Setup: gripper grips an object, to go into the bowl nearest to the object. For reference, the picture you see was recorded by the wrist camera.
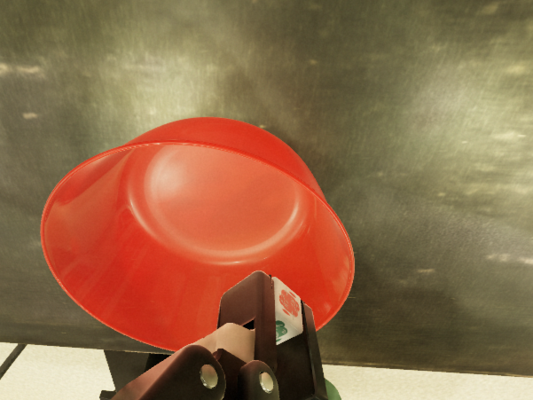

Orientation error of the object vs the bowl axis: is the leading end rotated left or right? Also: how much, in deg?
2° left
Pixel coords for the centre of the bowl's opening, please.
(195, 274)
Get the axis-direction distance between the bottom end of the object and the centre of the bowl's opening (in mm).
3
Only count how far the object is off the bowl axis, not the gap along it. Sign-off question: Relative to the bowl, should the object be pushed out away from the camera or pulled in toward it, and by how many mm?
In toward the camera, 1 mm
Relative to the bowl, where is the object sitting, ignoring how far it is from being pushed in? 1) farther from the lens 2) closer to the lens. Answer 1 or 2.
1
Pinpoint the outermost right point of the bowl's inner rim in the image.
(345, 296)
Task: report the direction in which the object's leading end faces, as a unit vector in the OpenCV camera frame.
[0.04, -0.57, 0.82]
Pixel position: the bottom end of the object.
(272, 294)
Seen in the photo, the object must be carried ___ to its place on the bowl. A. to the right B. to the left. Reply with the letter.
B
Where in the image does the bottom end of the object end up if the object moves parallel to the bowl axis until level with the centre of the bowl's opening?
(272, 287)
